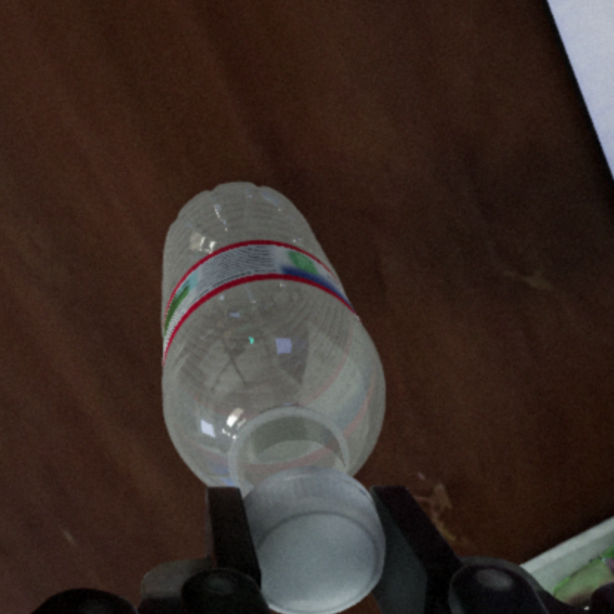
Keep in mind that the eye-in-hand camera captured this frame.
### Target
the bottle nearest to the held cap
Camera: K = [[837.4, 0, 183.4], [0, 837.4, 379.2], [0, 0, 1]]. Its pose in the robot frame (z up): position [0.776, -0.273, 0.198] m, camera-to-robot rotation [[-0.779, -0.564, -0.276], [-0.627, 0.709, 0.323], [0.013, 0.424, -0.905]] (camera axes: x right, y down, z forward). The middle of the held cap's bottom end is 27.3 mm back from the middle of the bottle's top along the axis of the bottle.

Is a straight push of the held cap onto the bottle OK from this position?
No. Shift the held cap 0.0081 m away from the viewer. Then push it straight on.
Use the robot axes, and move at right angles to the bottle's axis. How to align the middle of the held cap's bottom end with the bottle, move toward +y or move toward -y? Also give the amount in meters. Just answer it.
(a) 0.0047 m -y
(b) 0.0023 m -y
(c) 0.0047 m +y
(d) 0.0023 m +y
c
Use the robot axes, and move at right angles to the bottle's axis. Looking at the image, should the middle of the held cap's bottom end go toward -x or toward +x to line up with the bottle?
-x
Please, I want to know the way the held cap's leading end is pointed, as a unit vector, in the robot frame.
[0.02, -0.01, -1.00]
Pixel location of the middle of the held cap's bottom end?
(304, 526)
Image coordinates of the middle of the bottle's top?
(295, 485)
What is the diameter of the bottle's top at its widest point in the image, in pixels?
106 px
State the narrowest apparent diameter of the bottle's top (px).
89 px
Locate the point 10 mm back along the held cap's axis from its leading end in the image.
(313, 558)
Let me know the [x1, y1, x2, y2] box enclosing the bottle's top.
[242, 439, 347, 529]
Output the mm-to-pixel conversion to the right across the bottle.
4.3
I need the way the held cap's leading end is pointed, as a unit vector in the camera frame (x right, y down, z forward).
[-0.03, -0.44, 0.90]
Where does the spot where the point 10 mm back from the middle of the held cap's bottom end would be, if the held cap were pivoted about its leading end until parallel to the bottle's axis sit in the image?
(312, 557)
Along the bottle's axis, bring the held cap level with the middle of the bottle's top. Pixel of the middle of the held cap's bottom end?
(287, 456)
